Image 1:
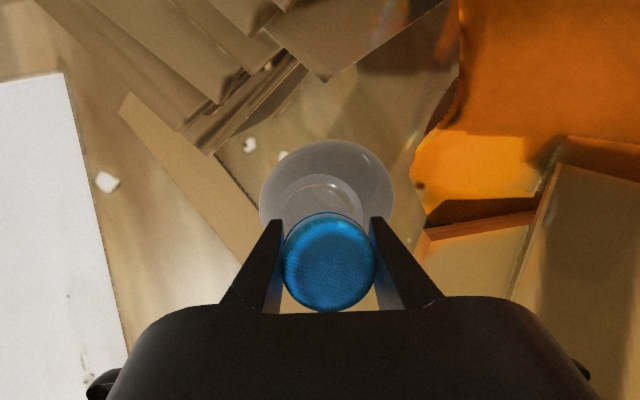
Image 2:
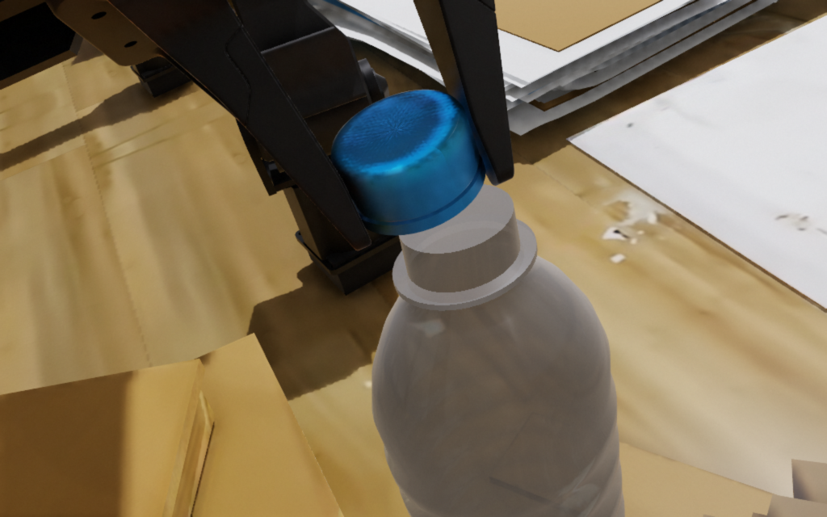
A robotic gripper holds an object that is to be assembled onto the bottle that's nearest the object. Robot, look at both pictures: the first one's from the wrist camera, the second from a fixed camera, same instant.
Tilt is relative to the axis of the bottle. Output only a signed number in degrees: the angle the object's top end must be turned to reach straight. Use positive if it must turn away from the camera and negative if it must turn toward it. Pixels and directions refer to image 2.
6

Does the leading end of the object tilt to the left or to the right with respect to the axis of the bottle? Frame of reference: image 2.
right

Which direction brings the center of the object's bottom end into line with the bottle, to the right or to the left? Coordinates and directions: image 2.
right

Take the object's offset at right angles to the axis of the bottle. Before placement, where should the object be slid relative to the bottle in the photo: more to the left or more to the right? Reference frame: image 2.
It should be slid more to the right.

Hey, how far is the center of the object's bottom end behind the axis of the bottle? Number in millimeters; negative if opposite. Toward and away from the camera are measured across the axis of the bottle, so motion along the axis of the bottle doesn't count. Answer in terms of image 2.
10

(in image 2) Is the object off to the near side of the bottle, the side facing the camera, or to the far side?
far
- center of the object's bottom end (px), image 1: (327, 256)
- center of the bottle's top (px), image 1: (314, 222)
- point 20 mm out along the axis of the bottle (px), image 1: (310, 236)
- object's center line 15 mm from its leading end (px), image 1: (329, 265)
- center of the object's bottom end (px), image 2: (417, 186)
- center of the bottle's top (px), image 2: (455, 216)
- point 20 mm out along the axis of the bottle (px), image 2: (433, 138)
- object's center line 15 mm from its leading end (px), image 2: (396, 134)
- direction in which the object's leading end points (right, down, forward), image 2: [0.31, 0.69, 0.65]
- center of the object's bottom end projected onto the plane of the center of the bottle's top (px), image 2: (422, 201)
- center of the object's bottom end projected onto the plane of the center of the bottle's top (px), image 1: (327, 252)

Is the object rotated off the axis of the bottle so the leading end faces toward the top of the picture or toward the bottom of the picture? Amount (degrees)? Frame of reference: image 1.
down, 6 degrees

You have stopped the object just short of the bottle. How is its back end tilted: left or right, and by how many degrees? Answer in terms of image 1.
Right, 5°
